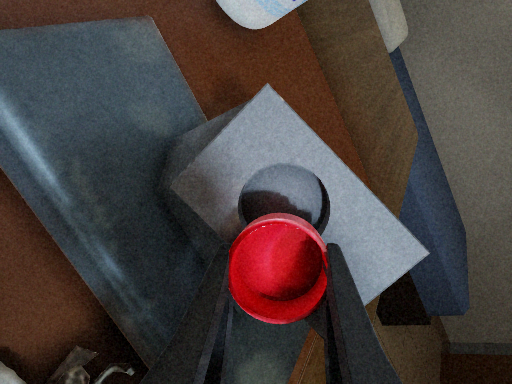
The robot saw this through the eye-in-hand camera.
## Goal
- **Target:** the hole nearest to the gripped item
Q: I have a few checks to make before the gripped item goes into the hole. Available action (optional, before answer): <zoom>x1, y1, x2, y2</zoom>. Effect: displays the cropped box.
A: <zoom>160, 124, 420, 384</zoom>
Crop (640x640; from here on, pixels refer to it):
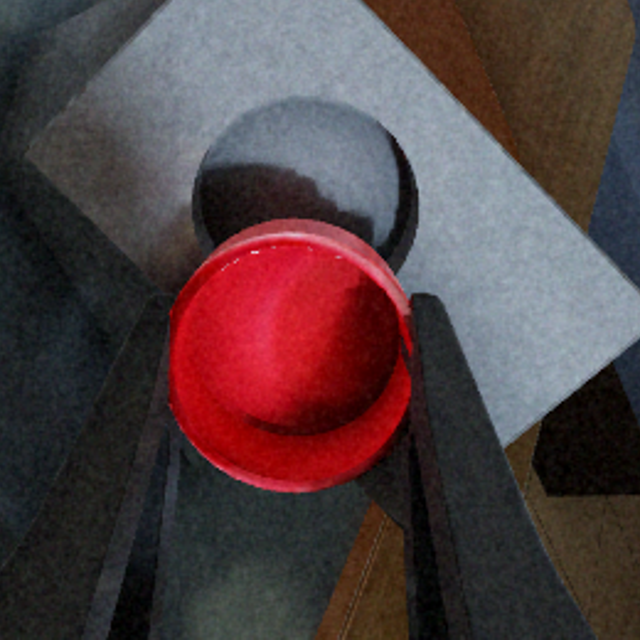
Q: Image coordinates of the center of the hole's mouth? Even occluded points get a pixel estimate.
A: (304, 209)
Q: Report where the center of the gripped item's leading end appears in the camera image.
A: (295, 330)
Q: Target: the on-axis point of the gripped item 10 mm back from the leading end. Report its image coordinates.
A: (293, 351)
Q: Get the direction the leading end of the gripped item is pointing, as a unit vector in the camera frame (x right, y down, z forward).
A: [0.09, -0.08, 0.99]
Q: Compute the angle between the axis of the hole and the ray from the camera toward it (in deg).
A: 13
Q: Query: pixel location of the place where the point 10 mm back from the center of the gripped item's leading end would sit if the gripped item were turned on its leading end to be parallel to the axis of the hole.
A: (293, 359)
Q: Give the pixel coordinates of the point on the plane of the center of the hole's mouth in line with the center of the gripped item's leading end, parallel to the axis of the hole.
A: (295, 313)
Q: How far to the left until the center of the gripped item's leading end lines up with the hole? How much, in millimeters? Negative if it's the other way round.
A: -0.6
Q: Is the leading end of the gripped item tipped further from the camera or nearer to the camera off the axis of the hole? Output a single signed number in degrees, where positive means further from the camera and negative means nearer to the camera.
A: 6
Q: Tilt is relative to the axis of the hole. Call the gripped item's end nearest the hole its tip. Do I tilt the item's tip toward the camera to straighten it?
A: Yes.
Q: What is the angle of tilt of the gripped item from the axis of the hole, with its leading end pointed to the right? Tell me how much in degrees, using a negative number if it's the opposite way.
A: 1
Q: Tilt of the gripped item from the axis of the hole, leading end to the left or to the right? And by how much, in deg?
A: 1 degree right
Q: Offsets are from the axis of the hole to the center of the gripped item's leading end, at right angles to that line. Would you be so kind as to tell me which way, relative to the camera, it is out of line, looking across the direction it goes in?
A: Away from the camera
